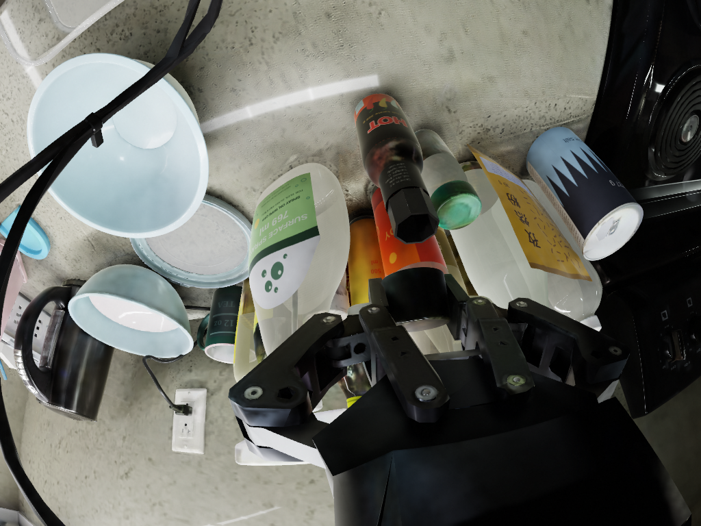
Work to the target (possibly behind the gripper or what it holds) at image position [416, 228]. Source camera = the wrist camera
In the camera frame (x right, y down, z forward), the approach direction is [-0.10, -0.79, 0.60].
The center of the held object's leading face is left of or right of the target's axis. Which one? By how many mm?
10 mm left
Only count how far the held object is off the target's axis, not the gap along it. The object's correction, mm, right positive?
10 mm
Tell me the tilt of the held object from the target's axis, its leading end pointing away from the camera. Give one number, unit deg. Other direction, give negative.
-13
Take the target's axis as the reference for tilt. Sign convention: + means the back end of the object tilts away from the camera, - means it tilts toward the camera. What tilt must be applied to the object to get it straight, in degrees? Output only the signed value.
-13
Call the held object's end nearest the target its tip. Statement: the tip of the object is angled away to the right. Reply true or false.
true
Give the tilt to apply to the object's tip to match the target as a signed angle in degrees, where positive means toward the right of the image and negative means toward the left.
-7°
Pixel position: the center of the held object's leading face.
[412, 279]
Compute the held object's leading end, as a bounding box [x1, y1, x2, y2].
[380, 266, 443, 289]
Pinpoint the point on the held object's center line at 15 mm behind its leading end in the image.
[416, 306]
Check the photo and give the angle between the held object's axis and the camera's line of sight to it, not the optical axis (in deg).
71
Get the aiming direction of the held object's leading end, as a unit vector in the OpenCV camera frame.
[-0.06, -0.92, 0.39]
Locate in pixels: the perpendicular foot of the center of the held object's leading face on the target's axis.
[431, 274]
